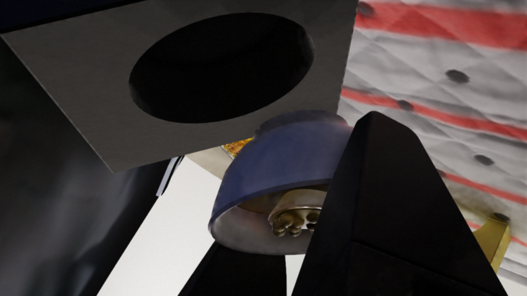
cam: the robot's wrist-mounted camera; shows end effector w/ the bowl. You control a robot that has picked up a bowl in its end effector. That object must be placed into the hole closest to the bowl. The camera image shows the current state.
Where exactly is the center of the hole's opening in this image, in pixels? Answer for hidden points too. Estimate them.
(224,75)
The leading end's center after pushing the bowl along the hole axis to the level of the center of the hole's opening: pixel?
(279,69)
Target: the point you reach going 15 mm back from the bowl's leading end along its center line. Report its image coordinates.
(309,200)
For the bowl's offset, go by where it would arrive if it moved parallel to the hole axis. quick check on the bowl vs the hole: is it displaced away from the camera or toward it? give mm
away from the camera, 4.1 mm
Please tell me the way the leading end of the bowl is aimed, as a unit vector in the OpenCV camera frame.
[-0.09, -0.88, 0.46]
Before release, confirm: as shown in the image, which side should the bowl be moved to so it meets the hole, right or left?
Left
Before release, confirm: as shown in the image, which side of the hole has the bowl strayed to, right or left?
Right
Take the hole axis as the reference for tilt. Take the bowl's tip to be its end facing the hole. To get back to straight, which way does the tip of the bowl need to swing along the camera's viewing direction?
Toward the camera
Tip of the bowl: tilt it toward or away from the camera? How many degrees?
Toward, 5°
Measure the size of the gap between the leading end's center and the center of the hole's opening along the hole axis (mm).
17.2
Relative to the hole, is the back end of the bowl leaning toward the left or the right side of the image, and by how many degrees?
Toward the left side, 9 degrees
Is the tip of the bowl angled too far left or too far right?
Too far right
